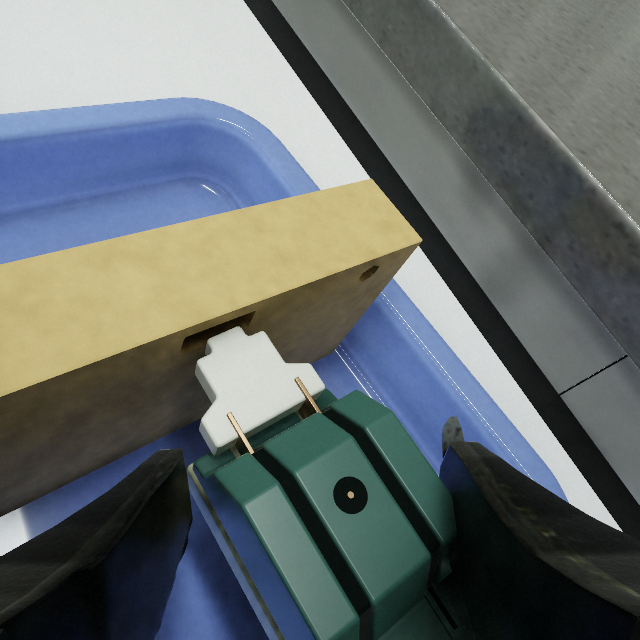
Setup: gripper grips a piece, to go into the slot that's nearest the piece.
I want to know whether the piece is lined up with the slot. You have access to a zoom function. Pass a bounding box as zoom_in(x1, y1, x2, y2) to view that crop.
zoom_in(70, 270, 400, 600)
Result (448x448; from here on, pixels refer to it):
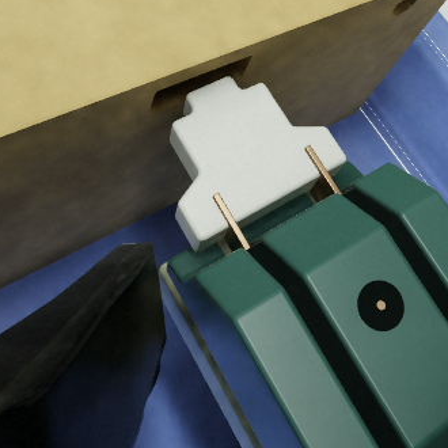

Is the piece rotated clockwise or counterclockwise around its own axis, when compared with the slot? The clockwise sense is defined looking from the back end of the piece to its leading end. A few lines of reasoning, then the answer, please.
Across its leading end, its midline runs from (182, 103) to (228, 83)
Matched to the slot, that would run from (183, 101) to (227, 84)
So it's rolled about 7° counterclockwise
Answer: counterclockwise

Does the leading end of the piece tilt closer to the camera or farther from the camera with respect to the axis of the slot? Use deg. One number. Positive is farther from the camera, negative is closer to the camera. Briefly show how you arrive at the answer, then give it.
If it were straight, the piece would be seen about 70° from end-on
It's seen about 69° from end-on
Its back end leans 70 - 69 = 1° closer to the camera, so its leading end points farther from the camera
Answer: 1

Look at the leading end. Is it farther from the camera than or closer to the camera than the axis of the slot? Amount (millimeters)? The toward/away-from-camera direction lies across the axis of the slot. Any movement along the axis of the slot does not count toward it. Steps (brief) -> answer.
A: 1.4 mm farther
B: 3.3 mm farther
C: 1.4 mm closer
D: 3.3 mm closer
Leading end at (205, 92), slot at (201, 84)
Gap along the axis ≈ 0.6 mm
Pushed straight in, it lands at (204, 90)
Its miss has a component of 6.2 px farther from the camera
Scale that way ≈ 1.86 px/mm
Offset = 6.2 / 1.86 = 3.3 mm
Answer: B
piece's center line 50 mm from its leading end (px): (346, 321)
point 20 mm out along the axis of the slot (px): (256, 171)
